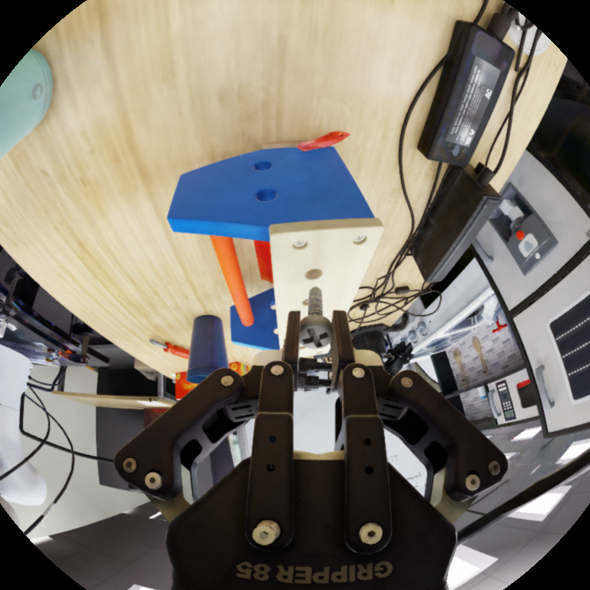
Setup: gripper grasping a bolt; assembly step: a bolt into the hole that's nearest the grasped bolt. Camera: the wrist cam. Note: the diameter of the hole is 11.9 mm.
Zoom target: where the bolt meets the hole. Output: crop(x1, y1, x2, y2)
crop(260, 240, 360, 340)
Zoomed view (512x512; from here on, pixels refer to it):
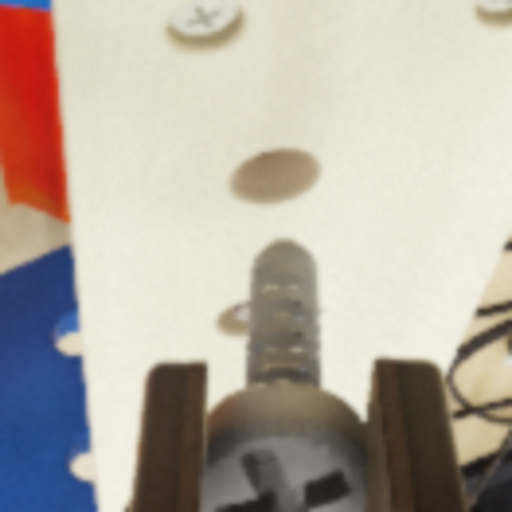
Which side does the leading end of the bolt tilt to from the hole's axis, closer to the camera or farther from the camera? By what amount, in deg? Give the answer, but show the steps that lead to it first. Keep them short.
If it were straight, the bolt would be seen about 60° from end-on
It's seen about 31° from end-on
Its tail end leans 60 - 31 = 29° closer to the camera, so its leading end points farther from the camera
Answer: farther, 29°
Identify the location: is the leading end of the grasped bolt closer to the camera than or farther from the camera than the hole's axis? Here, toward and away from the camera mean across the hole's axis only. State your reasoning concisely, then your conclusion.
Leading end at (284, 254), hole at (275, 178)
Gap along the axis ≈ 9.0 mm
Pushed straight in, it lands at (272, 200)
Its miss has a component of 20.8 px farther from the camera
Scale that way ≈ 3.92 px/mm
Offset = 20.8 / 3.92 = 5.3 mm
Answer: farther
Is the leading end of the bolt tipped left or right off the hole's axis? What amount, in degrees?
right, 7°
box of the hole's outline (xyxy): [231, 151, 319, 203]
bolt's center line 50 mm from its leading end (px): (281, 501)
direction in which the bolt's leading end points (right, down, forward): [0.07, -0.53, 0.84]
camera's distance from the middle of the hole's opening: 17.4 cm
